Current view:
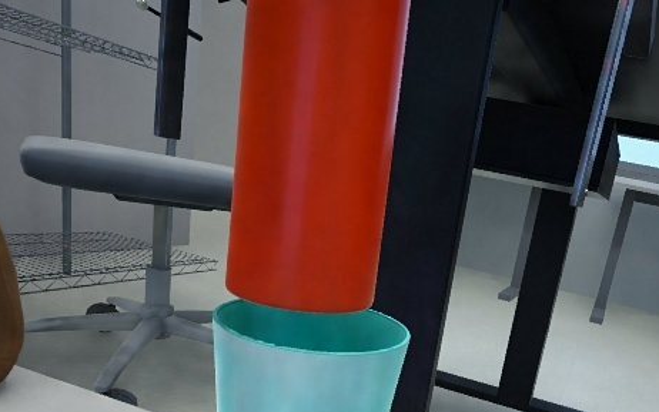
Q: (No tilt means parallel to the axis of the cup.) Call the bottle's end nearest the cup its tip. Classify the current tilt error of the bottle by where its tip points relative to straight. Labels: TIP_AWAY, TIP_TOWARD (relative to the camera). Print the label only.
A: TIP_TOWARD

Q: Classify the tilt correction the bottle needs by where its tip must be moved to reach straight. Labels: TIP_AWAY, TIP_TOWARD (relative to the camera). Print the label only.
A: TIP_AWAY

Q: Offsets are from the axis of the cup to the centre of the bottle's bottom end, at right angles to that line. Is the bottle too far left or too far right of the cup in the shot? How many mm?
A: Left, 4.3 mm

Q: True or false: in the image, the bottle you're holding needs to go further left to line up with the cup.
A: False

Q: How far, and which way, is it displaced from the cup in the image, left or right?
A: 4.3 mm left
